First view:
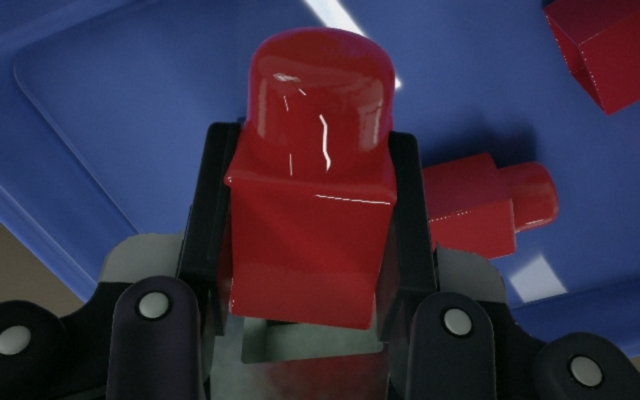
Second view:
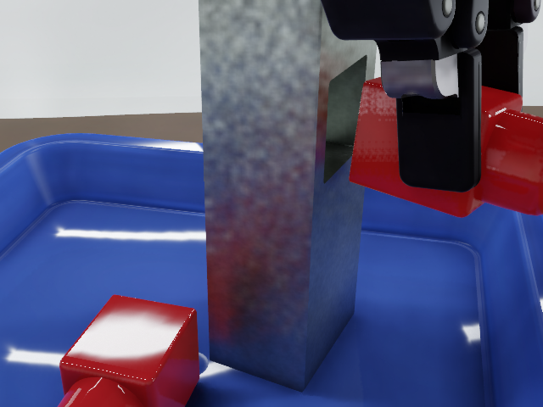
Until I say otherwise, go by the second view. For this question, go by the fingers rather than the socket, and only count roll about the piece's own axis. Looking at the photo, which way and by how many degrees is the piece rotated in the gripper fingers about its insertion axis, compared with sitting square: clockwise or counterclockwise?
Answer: clockwise, 5°

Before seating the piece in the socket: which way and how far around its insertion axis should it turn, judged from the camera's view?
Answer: counterclockwise 7°

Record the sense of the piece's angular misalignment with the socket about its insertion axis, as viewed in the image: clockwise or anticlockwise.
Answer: clockwise

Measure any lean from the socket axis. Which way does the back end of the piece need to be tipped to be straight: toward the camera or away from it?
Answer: The back end needs to be tipped away from the camera.

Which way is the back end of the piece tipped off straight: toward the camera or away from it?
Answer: The back end is tipped toward the camera.

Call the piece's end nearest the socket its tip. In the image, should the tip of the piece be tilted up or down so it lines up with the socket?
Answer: down

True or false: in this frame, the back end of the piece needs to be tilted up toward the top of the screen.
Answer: True

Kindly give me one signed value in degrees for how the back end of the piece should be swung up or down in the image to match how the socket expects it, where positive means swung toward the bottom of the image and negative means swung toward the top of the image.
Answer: -5°
